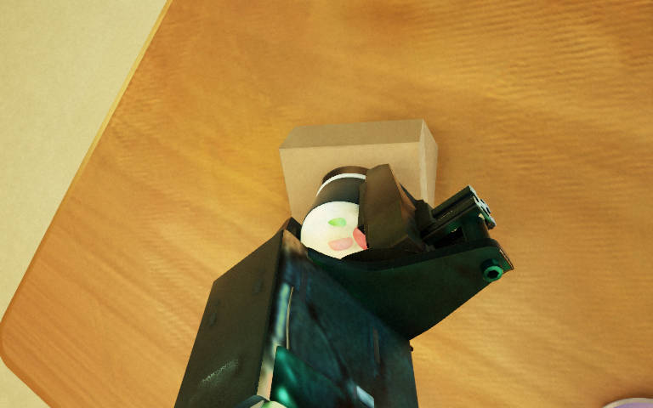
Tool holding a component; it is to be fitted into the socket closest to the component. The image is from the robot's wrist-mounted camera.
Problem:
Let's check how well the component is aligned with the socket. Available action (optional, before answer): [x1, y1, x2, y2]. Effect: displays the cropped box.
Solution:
[290, 140, 430, 280]
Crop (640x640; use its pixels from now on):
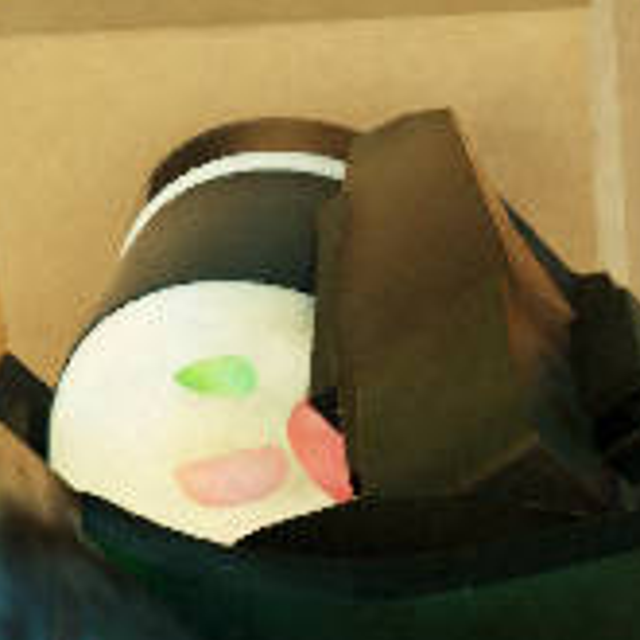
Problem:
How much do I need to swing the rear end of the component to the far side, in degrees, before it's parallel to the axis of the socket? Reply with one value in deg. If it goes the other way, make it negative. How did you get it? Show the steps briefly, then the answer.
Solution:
If it were straight, the component would be seen about 32° from end-on
It's seen about 27° from end-on
Its rear end leans 32 - 27 = 5° to the near side, so its leading end points to the far side
=> 5
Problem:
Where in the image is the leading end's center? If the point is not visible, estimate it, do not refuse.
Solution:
(304, 324)
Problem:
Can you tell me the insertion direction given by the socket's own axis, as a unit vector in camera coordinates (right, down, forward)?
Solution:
[0.21, -0.49, 0.84]
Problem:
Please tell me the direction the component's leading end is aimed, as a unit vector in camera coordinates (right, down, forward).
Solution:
[0.17, -0.42, 0.89]
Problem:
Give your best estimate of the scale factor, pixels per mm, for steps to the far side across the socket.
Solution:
9.8
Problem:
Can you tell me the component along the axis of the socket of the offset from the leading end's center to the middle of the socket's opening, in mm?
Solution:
4.3 mm
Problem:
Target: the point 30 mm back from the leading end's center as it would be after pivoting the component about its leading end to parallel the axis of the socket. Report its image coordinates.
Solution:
(239, 525)
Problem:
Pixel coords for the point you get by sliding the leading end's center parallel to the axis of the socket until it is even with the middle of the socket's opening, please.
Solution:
(312, 299)
